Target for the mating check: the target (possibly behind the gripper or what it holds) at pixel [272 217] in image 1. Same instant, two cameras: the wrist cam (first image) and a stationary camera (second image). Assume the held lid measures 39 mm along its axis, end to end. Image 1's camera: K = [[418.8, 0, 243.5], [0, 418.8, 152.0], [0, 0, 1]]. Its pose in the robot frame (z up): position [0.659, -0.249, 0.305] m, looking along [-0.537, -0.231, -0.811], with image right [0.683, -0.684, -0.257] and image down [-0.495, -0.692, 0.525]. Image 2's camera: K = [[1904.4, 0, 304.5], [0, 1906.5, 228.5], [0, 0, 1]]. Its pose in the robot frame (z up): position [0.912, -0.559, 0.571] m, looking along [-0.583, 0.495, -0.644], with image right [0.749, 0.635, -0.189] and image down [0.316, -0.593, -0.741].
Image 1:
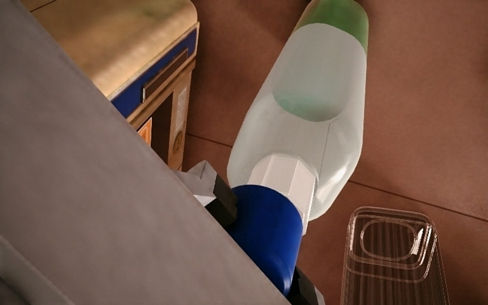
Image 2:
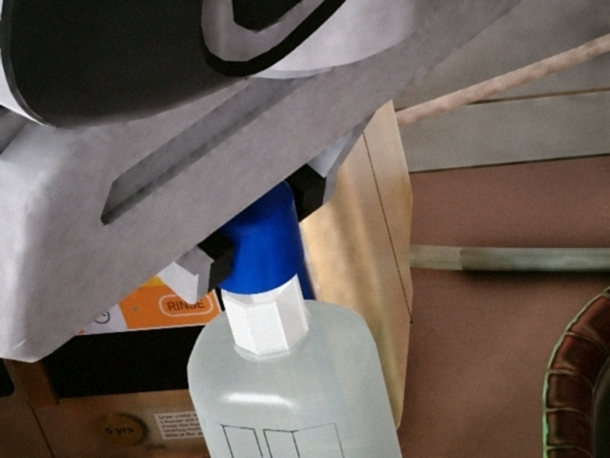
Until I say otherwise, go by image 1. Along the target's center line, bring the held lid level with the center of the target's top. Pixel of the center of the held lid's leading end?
(260, 214)
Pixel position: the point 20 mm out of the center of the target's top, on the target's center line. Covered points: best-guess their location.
(258, 263)
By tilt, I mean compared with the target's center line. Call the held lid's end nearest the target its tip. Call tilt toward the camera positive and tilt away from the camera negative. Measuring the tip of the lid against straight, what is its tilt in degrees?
-2°
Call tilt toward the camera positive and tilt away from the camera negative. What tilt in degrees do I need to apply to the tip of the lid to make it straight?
+2°
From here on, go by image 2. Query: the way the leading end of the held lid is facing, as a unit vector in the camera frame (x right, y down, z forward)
[0.15, 0.75, 0.64]
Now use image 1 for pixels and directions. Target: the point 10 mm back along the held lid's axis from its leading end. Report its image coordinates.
(250, 242)
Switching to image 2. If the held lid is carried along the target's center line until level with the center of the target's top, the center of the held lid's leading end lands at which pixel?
(258, 270)
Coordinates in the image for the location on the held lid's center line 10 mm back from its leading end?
(250, 236)
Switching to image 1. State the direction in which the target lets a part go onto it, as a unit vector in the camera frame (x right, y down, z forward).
[0.26, -0.53, 0.81]
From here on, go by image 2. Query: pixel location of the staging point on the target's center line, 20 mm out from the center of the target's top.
(243, 228)
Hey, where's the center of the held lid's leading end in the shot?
(256, 262)
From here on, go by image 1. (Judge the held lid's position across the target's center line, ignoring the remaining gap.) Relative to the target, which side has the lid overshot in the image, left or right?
Left
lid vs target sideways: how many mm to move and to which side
4.0 mm, right
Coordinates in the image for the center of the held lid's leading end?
(258, 221)
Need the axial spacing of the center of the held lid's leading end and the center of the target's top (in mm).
3.3 mm
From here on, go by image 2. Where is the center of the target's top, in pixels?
(258, 279)
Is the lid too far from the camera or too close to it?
Too far from the camera, by 4.0 mm.
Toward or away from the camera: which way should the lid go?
Toward the camera
